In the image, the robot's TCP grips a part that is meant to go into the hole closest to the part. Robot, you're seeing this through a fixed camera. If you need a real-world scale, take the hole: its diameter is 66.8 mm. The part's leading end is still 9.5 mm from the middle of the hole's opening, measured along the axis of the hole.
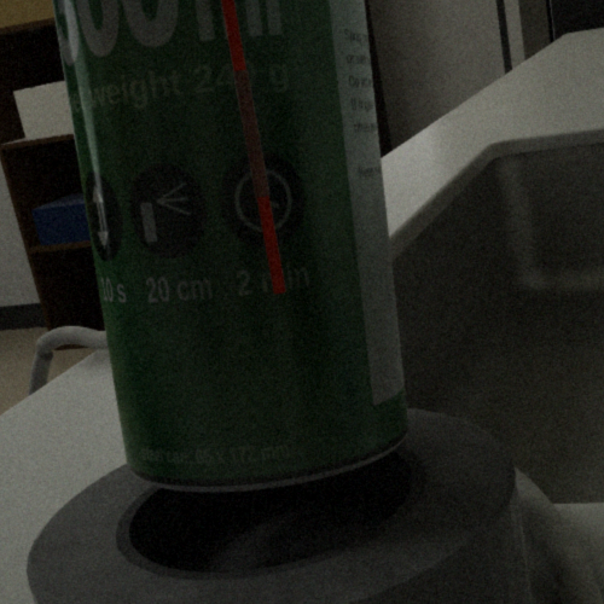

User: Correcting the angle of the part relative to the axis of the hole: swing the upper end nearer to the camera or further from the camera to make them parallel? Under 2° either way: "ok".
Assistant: Nearer
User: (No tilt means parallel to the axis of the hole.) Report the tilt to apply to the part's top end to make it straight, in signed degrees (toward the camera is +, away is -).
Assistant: +7°
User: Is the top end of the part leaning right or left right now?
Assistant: Right
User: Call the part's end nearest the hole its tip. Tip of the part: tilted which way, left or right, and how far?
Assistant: 4° to the left
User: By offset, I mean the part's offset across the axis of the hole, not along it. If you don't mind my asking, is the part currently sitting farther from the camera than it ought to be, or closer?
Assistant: farther
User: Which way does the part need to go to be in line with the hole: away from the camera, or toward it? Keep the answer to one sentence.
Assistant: It needs to go toward the camera.
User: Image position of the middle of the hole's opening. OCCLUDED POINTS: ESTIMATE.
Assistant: (271, 497)
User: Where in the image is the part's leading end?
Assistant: (270, 452)
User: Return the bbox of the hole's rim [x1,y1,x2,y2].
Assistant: [129, 438, 412, 572]
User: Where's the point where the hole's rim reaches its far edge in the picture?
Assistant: (260, 446)
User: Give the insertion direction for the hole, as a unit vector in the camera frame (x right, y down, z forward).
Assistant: [0.17, 0.93, 0.33]
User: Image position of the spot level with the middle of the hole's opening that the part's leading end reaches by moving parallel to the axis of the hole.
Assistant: (278, 488)
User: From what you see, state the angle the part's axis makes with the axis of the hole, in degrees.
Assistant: 8°
